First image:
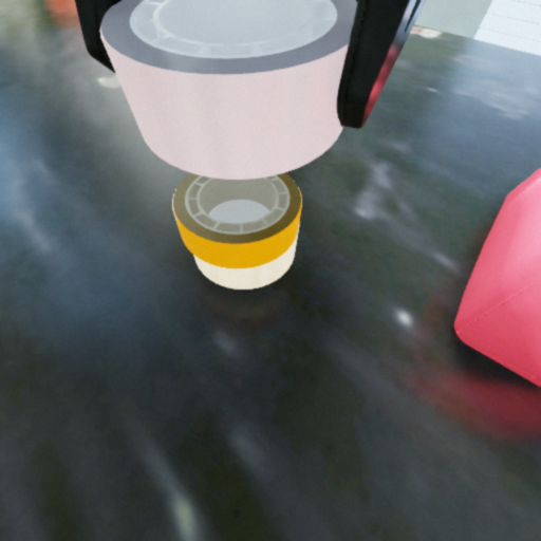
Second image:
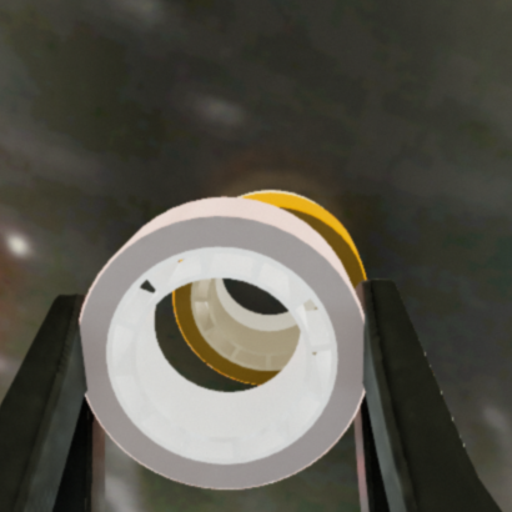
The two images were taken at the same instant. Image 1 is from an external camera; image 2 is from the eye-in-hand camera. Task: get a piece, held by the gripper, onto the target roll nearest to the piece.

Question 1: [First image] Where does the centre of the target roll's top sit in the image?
[237, 195]
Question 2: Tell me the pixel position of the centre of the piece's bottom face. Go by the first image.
[243, 111]
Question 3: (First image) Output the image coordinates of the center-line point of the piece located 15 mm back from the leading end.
[235, 26]
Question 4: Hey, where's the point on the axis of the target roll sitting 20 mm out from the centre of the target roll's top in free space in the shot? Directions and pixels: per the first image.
[233, 137]
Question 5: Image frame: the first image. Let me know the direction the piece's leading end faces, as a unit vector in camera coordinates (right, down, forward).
[0.00, 0.52, 0.86]
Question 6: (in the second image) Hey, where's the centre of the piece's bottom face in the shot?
[226, 324]
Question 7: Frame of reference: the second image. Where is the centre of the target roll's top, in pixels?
[269, 300]
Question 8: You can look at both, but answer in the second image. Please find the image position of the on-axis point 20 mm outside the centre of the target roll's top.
[268, 338]
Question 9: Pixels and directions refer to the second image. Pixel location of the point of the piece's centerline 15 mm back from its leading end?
[221, 355]
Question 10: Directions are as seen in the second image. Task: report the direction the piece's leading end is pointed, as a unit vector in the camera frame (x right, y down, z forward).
[0.09, -0.29, 0.95]
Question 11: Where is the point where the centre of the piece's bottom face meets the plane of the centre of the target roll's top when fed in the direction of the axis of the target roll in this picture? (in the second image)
[235, 266]
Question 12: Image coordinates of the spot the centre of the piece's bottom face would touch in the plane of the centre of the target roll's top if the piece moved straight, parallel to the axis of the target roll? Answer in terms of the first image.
[247, 217]
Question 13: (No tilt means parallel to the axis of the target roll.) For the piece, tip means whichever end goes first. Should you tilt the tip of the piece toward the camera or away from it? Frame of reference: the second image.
toward
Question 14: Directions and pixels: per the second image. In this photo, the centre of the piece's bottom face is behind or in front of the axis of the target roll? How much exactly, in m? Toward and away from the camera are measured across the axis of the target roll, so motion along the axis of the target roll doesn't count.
in front, 0.0071 m
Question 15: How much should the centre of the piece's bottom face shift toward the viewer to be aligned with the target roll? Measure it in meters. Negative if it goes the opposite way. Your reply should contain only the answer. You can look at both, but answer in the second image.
-0.0071
